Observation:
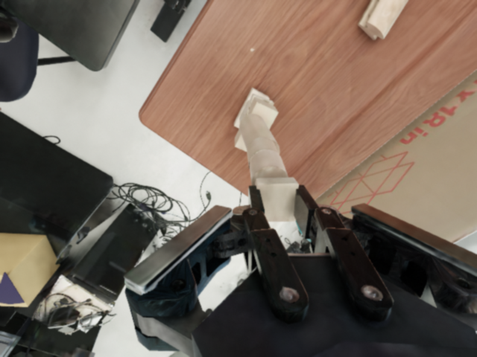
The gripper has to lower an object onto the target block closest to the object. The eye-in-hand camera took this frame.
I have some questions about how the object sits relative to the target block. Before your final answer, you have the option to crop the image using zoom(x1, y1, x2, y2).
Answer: zoom(230, 130, 330, 230)
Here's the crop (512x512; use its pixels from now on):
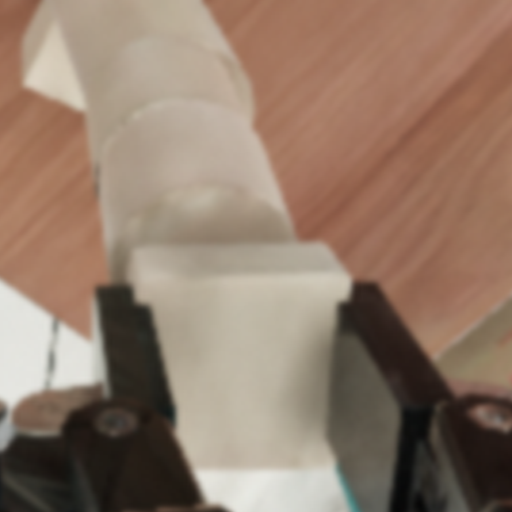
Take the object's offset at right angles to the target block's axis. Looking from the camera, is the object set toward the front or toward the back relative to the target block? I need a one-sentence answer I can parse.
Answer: It is set toward the back.
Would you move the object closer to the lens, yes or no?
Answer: Yes
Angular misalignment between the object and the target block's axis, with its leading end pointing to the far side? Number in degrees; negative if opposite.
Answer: +12.2
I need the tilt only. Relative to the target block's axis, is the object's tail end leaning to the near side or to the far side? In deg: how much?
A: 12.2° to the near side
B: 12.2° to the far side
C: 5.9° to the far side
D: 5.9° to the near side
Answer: A
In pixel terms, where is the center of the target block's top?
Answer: (204, 269)
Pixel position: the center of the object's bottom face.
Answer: (222, 336)
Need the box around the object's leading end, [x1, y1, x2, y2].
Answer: [124, 240, 326, 427]
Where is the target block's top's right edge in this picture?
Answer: (300, 245)
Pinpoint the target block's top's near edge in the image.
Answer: (183, 187)
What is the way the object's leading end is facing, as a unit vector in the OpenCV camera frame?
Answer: [-0.01, -0.32, 0.95]
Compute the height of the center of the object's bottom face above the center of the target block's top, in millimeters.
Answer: 4.6
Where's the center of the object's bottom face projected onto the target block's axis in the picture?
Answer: (208, 286)
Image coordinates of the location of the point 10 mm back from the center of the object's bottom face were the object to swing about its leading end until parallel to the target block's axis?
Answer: (233, 376)
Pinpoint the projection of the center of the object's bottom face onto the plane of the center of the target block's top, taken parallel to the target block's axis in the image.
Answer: (218, 319)
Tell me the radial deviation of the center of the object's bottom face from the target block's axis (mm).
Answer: 9.4
